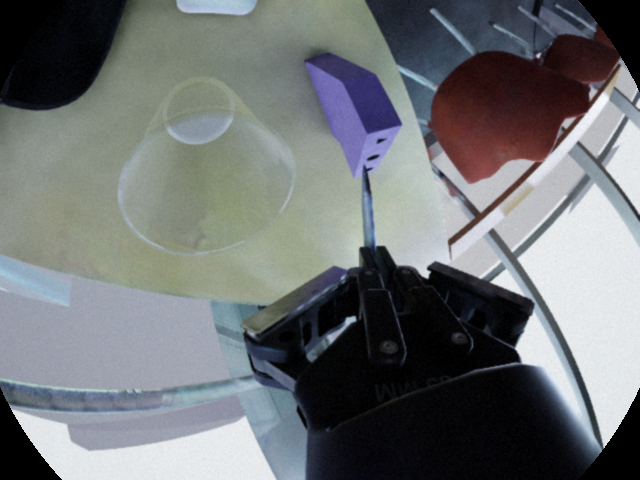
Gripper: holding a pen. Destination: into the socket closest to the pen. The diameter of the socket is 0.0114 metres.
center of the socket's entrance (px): x=373, y=157
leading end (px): x=364, y=164
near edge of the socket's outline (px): x=372, y=155
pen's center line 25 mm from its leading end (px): x=366, y=192
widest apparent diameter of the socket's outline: 14 px
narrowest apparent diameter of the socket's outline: 4 px
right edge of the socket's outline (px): x=379, y=155
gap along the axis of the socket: 2.8 mm
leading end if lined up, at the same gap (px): x=374, y=160
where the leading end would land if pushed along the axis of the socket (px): x=362, y=160
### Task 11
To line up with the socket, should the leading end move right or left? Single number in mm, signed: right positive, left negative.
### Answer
+8.9
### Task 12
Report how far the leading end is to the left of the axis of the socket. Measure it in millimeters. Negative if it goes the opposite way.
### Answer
+8.9
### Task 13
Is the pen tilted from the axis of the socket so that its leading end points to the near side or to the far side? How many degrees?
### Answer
17 degrees to the far side
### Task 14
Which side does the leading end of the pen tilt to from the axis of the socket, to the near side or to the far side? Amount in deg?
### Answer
17 degrees to the far side
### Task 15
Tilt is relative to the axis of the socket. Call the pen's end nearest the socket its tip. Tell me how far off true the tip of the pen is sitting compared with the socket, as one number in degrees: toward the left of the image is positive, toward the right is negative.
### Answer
-14°
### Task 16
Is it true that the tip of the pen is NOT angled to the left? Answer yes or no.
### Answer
yes
